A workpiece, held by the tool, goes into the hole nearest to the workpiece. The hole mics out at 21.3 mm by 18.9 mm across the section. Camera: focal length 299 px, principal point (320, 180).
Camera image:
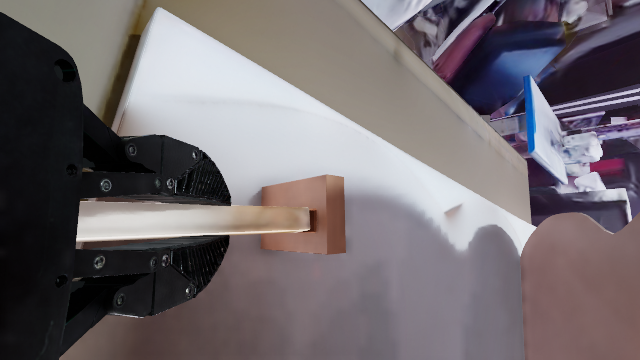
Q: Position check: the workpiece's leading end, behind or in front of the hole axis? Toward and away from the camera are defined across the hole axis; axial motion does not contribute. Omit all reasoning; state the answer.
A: behind
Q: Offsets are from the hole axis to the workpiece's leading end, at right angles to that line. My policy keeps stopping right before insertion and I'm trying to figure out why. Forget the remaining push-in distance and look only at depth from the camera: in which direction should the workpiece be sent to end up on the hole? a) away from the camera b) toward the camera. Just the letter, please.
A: b
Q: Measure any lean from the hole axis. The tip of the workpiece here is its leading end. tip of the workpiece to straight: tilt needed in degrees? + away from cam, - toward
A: +2°
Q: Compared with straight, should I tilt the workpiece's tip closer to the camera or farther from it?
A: Farther from the camera.
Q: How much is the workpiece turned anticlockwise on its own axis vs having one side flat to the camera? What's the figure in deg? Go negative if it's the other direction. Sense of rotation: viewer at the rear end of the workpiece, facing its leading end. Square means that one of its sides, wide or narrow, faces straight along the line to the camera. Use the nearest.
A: 8
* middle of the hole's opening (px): (307, 220)
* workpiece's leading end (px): (302, 220)
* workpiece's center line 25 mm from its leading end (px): (276, 220)
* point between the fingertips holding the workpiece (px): (210, 220)
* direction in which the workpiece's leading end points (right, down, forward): [0.76, 0.08, 0.65]
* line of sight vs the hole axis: 49°
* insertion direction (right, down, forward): [0.73, 0.10, 0.67]
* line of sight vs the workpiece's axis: 52°
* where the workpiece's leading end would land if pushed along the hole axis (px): (306, 220)
